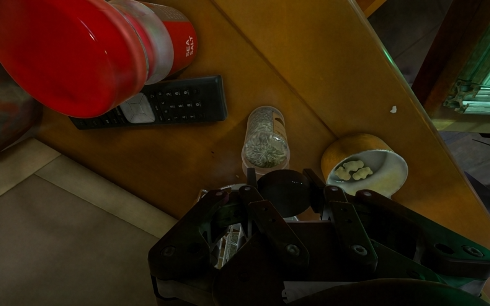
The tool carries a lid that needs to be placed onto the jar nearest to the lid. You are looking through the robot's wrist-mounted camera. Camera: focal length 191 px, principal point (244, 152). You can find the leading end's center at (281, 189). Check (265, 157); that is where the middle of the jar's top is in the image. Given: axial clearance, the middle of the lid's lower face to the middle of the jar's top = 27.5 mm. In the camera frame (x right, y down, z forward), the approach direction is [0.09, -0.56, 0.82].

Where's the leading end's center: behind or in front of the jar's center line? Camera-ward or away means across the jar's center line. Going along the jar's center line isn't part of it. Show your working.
Leading end at (281, 189), jar at (265, 157)
Gap along the axis ≈ 27.5 mm
Pushed straight on, it lands at (279, 168)
Its miss has a component of 11.3 px away from the viewer
Scale that way ≈ 0.86 px/mm
Offset = 11.3 / 0.86 = 13.1 mm
=> behind
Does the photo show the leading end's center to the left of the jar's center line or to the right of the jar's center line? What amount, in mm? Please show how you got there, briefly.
Leading end at (281, 189), jar at (265, 157)
Gap along the axis ≈ 27.5 mm
Pushed straight on, it lands at (279, 168)
Its miss has a component of 13.5 px to the right
Scale that way ≈ 1.09 px/mm
Offset = 13.5 / 1.09 = 12.4 mm
=> 12.4 mm right
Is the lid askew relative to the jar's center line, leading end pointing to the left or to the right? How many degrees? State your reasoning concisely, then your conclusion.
Leading end at (281, 189)
10 mm back along its center line: (283, 198)
If it were straight, that would be at (282, 198)
The difference has a component of 1.0 px to the right
At about 1.31 px/mm, that's 1.0 / 1.31 = 0.8 mm
Its tail end leans asin(0.8 / 10) = 5° that way, so its leading end points to the left
=> 5° left
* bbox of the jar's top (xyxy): [241, 136, 290, 175]
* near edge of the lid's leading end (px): (281, 169)
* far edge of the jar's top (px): (266, 175)
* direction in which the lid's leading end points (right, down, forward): [0.01, -0.61, 0.79]
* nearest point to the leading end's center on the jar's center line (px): (265, 177)
